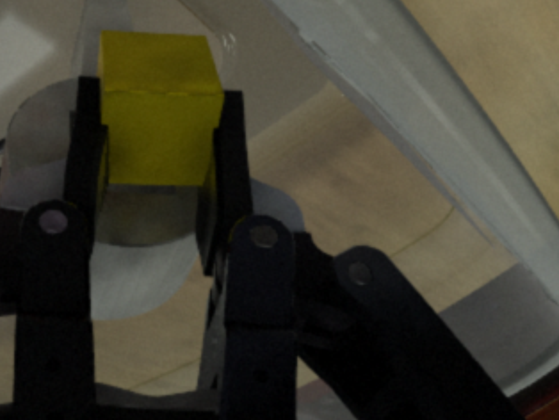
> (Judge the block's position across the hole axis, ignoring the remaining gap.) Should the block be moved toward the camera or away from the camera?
away from the camera
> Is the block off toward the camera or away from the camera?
toward the camera
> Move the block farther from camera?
Yes
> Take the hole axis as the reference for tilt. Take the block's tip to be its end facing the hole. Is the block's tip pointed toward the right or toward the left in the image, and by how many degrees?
Toward the right, 8°
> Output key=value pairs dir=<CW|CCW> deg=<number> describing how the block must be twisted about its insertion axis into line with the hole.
dir=CCW deg=2
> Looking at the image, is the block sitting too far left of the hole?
No
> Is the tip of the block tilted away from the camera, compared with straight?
No
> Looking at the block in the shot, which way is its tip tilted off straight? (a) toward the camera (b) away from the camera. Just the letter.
a
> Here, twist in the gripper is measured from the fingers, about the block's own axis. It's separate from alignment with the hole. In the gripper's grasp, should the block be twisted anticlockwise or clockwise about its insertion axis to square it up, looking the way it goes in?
Clockwise
